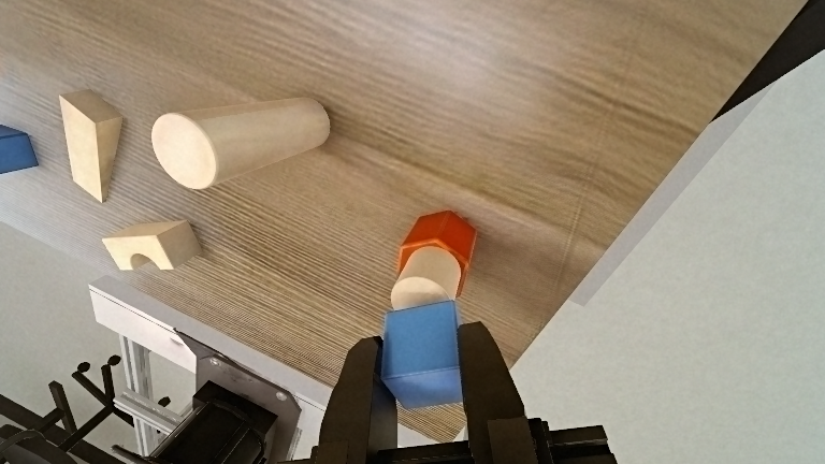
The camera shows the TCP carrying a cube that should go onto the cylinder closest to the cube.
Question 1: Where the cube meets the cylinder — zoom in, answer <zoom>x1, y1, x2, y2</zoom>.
<zoom>390, 260, 590, 460</zoom>
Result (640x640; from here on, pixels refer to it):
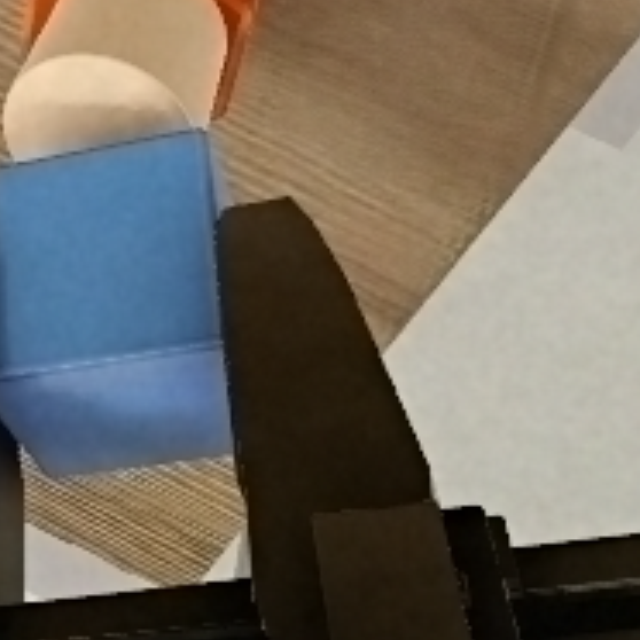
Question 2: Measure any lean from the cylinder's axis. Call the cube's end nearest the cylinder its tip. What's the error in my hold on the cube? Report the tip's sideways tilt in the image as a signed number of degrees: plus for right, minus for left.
-18°
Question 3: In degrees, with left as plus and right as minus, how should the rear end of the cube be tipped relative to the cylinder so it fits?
+18°
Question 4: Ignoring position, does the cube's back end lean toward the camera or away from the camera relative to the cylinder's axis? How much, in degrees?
Away, 10°
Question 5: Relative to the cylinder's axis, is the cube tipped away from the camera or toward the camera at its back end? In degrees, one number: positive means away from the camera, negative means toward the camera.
10
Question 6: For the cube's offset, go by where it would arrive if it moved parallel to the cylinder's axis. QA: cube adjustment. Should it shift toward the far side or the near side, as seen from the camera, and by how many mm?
Near side, 1.8 mm
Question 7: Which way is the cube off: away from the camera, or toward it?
away
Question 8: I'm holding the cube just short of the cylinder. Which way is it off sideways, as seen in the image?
Right.
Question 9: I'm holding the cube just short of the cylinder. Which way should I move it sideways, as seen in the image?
Left.
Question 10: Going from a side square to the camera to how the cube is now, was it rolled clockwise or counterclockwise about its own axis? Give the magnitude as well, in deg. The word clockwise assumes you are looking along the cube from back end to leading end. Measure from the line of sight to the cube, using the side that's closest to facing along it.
Counterclockwise, 14°
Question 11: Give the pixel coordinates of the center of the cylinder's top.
(97, 141)
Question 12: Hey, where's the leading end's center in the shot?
(121, 205)
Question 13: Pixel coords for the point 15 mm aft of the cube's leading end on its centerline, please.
(125, 308)
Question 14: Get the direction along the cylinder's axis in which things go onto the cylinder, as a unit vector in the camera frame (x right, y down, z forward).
[0.27, -0.44, 0.86]
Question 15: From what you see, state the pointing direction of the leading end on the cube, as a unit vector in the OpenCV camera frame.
[0.00, -0.65, 0.76]
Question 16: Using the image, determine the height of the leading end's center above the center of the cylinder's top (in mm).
8.2 mm
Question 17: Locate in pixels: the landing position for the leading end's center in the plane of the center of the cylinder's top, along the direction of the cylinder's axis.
(134, 166)
